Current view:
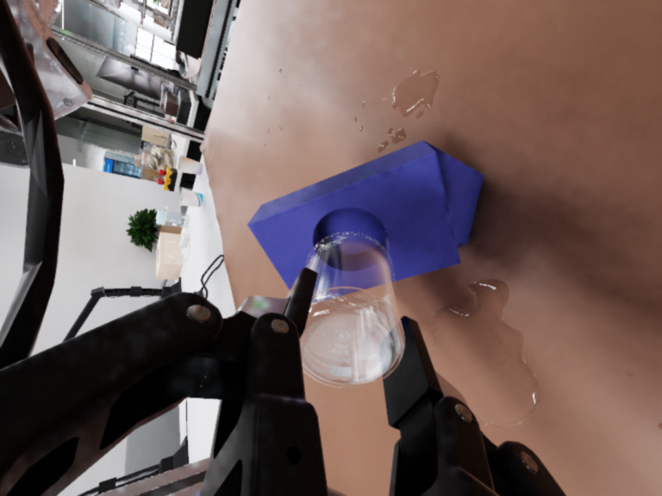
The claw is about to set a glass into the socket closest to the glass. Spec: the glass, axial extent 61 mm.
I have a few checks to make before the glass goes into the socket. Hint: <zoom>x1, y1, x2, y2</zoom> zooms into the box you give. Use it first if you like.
<zoom>240, 110, 510, 380</zoom>
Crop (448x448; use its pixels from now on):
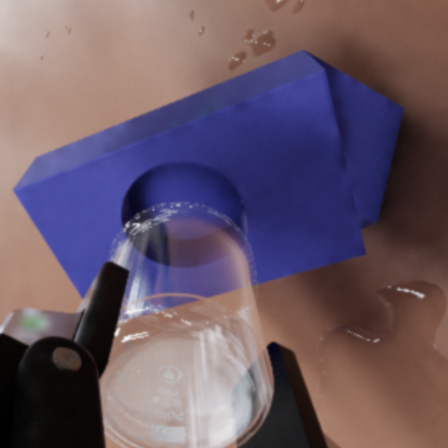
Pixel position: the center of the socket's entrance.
(186, 221)
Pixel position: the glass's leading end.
(185, 271)
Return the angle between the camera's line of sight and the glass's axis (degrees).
29
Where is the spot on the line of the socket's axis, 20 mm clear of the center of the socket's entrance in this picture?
(185, 249)
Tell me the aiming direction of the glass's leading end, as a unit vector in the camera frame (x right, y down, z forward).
[0.08, -0.40, 0.91]
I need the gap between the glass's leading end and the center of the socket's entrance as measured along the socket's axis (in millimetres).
33.5
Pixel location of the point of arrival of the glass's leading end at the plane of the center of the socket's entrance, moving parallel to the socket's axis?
(185, 220)
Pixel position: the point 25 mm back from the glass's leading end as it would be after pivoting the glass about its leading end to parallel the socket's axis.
(184, 323)
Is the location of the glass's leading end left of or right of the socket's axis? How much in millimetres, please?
0.2 mm left
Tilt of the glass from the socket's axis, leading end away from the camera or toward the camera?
Away
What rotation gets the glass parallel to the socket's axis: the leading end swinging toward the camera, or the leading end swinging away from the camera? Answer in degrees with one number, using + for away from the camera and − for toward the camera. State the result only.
-9
